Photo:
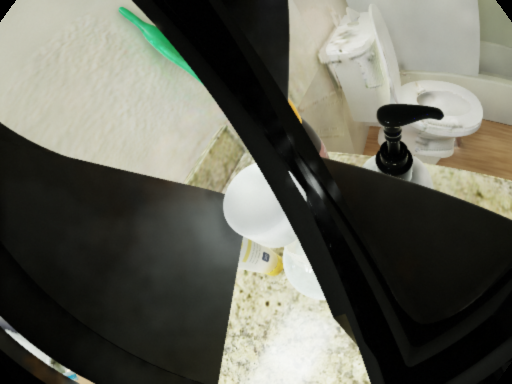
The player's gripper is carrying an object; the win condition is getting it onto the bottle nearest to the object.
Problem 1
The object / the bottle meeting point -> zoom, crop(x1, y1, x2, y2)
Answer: crop(220, 150, 340, 270)
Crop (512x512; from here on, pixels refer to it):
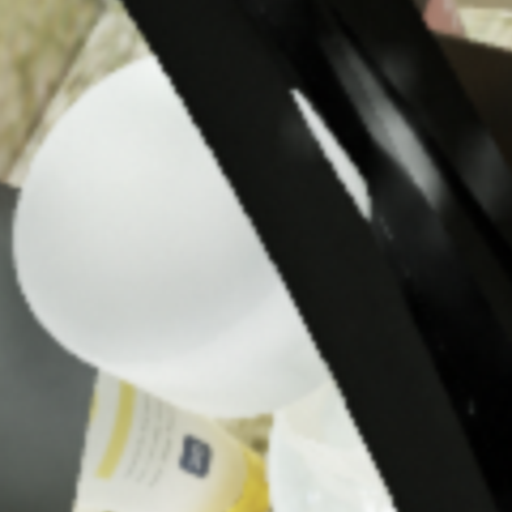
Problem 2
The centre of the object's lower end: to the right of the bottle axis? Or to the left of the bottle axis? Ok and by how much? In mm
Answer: 0 mm
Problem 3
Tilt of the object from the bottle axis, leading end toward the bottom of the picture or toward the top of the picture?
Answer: Up
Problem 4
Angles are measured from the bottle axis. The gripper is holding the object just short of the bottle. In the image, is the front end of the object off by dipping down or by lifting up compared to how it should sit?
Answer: up
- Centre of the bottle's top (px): x=348, y=372
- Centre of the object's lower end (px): x=243, y=271
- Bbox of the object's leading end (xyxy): [114, 137, 389, 419]
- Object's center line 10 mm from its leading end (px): x=199, y=233
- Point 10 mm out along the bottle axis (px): x=319, y=344
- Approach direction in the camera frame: [0.51, 0.50, 0.70]
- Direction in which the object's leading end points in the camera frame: [0.47, 0.41, 0.78]
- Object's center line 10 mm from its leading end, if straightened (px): x=194, y=223
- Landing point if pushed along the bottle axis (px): x=351, y=375
